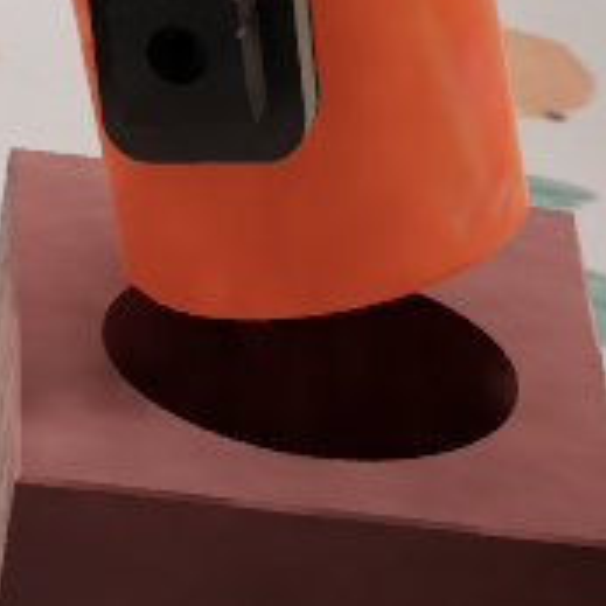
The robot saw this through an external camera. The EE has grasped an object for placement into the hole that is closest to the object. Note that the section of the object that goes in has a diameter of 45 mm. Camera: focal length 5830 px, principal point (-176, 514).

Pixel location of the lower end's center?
(327, 240)
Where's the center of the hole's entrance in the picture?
(310, 357)
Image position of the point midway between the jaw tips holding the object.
(267, 13)
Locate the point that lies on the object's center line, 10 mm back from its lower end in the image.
(312, 156)
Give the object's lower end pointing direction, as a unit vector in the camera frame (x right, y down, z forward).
[0.20, 0.90, 0.40]
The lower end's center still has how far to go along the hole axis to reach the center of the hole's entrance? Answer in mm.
9 mm
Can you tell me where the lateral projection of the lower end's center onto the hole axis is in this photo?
(323, 284)
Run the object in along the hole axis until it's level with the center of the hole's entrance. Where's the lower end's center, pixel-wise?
(314, 312)
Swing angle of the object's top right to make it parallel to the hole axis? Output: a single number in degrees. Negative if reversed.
18.8
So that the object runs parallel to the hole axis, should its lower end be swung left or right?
left
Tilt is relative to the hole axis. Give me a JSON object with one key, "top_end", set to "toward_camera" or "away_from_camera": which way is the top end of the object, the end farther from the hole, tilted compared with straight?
{"top_end": "away_from_camera"}
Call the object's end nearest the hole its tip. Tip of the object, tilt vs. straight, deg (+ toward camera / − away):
3.4°
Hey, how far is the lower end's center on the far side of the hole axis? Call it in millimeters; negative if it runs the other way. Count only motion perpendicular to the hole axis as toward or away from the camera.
11
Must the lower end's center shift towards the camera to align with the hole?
yes
